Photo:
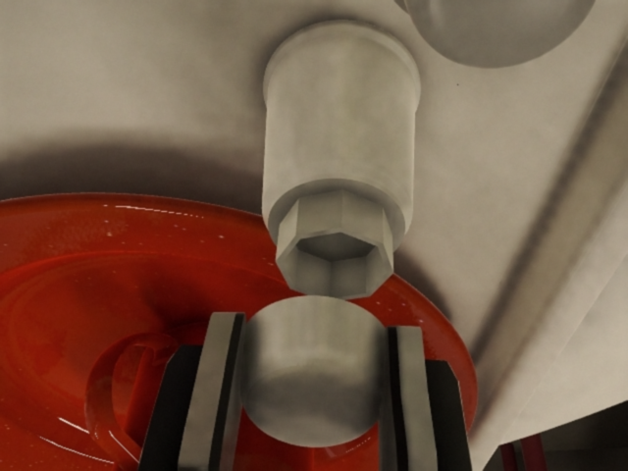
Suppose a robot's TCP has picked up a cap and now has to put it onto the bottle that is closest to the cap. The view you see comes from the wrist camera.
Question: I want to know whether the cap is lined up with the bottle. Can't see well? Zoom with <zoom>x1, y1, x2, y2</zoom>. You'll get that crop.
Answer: <zoom>170, 121, 520, 471</zoom>
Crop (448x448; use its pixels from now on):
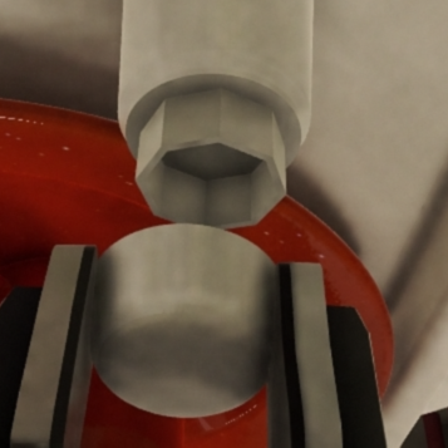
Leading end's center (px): (186, 293)
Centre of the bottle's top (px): (211, 187)
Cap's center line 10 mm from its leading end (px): (183, 341)
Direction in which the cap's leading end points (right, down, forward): [0.04, -0.63, 0.77]
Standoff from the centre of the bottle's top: 17.8 mm
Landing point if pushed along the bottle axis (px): (191, 208)

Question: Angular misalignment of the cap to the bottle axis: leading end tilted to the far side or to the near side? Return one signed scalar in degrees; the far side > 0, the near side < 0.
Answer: 8.6

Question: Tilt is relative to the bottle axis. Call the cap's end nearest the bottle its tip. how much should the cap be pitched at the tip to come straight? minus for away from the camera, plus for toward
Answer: +8.6°

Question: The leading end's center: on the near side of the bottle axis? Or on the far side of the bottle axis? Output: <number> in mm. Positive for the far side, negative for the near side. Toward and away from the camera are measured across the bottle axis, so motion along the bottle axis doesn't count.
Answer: 6.3

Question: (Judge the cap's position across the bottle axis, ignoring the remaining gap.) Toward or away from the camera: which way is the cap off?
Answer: Away from the camera
